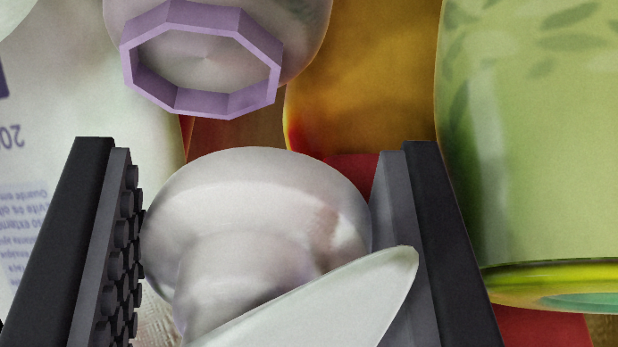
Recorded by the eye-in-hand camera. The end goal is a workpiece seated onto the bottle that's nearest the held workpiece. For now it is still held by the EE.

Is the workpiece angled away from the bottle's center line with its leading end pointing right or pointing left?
right

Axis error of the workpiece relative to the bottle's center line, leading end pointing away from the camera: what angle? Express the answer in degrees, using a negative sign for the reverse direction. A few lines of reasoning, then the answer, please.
If it were straight, the workpiece would be seen about 67° from end-on
It's seen about 47° from end-on
Its back end leans 67 - 47 = 20° toward the camera, so its leading end points away from the camera
Answer: +20

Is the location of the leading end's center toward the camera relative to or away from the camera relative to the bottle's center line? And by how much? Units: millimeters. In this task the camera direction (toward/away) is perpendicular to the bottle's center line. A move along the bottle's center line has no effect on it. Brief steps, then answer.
Leading end at (263, 225), bottle at (200, 75)
Gap along the axis ≈ 23.3 mm
Pushed straight on, it lands at (276, 90)
Its miss has a component of 4.3 px away from the camera
Scale that way ≈ 3.53 px/mm
Offset = 4.3 / 3.53 = 1.2 mm
Answer: away, 1.2 mm

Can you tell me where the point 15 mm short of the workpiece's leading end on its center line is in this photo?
(253, 316)

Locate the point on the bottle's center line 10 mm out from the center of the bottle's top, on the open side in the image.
(190, 129)

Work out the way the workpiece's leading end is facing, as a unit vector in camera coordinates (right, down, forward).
[0.01, -0.58, 0.82]
